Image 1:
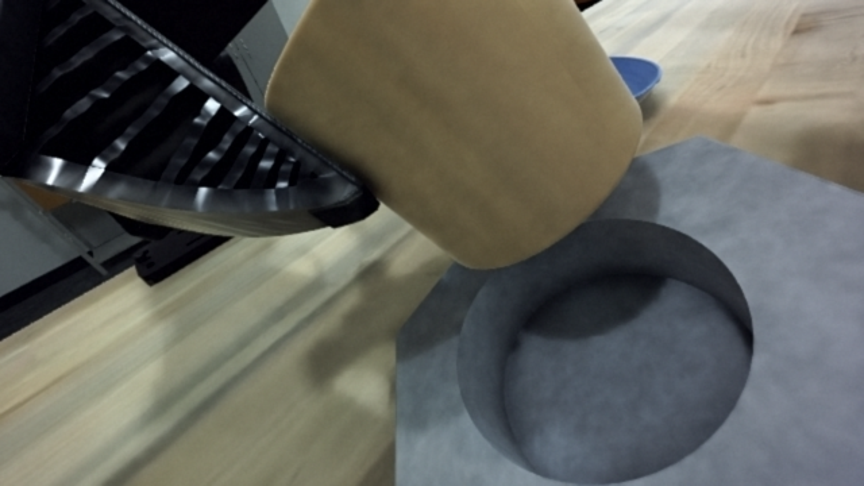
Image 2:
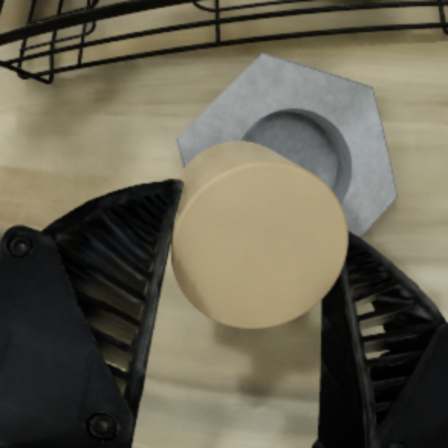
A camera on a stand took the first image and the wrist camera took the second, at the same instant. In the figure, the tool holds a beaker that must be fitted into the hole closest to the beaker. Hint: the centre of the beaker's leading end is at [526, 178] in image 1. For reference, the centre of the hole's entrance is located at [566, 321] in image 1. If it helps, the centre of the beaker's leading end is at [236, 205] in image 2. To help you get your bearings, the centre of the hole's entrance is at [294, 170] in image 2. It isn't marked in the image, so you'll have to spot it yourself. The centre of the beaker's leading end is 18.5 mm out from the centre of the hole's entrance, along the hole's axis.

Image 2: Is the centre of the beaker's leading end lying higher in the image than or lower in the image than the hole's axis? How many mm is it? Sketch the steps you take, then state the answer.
Leading end at [236, 205], hole at [294, 170]
Gap along the axis ≈ 18.5 mm
Pushed straight in, it lands at [233, 198]
Its miss has a component of 27.6 px toward the bottom of the picture
Scale that way ≈ 2.0 px/mm
Offset = 27.6 / 2.0 = 13.8 mm
Answer: 13.8 mm lower
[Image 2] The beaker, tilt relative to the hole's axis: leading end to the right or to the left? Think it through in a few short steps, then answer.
Leading end at [236, 205]
50 mm back along its center line: [259, 244]
If it were straight, that would be at [249, 231]
The difference has a component of 10.9 px to the right
At about 3.04 px/mm, that's 10.9 / 3.04 = 3.6 mm
Its tail end leans asin(3.6 / 50) = 4° that way, so its leading end points to the left
Answer: left
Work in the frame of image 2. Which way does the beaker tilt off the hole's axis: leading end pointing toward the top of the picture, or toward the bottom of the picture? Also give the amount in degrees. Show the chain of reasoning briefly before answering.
Leading end at [236, 205]
50 mm back along its center line: [259, 244]
If it were straight, that would be at [249, 231]
The difference has a component of 14.0 px toward the bottom of the picture
At about 2.93 px/mm, that's 14.0 / 2.93 = 4.8 mm
Its tail end leans asin(4.8 / 50) = 6° that way, so its leading end points toward the top of the picture
Answer: 6 degrees up
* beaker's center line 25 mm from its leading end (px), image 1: [463, 111]
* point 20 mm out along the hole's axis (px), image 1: [522, 269]
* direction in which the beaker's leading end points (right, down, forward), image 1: [0.72, 0.56, 0.41]
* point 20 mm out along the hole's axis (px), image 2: [304, 174]
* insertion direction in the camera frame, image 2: [-0.06, -0.02, 1.00]
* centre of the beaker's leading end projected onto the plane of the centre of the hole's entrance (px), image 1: [557, 223]
